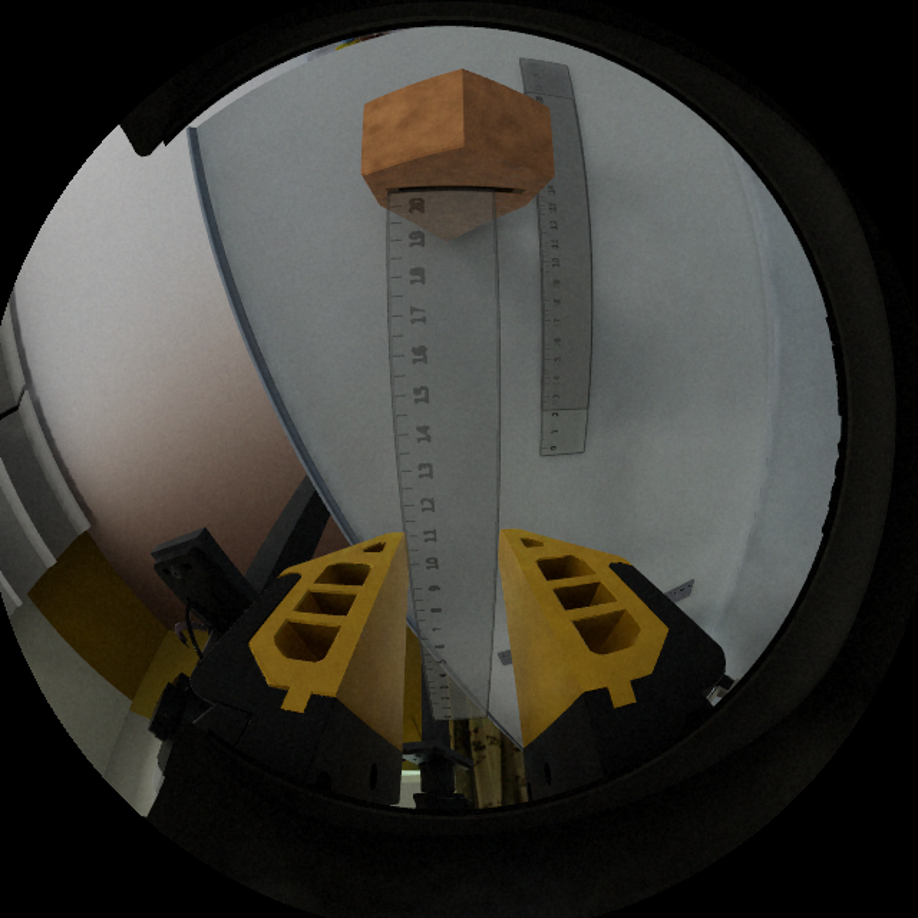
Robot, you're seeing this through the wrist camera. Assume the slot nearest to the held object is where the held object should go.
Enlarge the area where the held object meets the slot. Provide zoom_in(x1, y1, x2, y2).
zoom_in(210, 100, 620, 510)
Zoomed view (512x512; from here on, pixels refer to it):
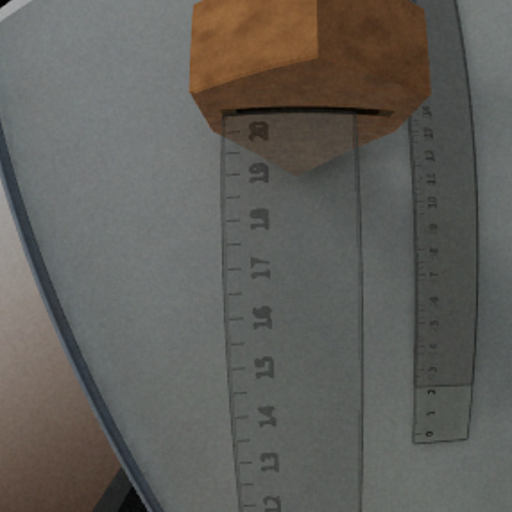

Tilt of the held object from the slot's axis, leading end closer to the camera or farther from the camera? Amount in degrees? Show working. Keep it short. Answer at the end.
If it were straight, the held object would be seen about 69° from end-on
It's seen about 61° from end-on
Its rear end leans 69 - 61 = 8° closer to the camera, so its leading end points farther from the camera
Answer: Farther, 8°

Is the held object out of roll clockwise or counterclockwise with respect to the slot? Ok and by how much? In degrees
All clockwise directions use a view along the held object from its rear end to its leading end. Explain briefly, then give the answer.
Across its leading end, its midline runs from [222, 115] to [355, 113]
Matched to the slot, that would run from [222, 115] to [355, 112]
So it's rolled about 0°
Answer: 0°

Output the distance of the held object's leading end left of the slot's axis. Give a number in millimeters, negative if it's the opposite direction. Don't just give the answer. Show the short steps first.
Leading end at [289, 111], slot at [308, 109]
Gap along the axis ≈ 0.3 mm
Pushed straight in, it lands at [289, 110]
Its miss has a component of 18.9 px left
Scale that way ≈ 4.9 px/mm
Offset = 18.9 / 4.9 = 3.9 mm
Answer: 3.9
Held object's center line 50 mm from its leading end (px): [294, 341]
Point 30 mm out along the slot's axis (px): [310, 242]
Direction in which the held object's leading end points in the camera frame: [-0.02, -0.95, -0.31]
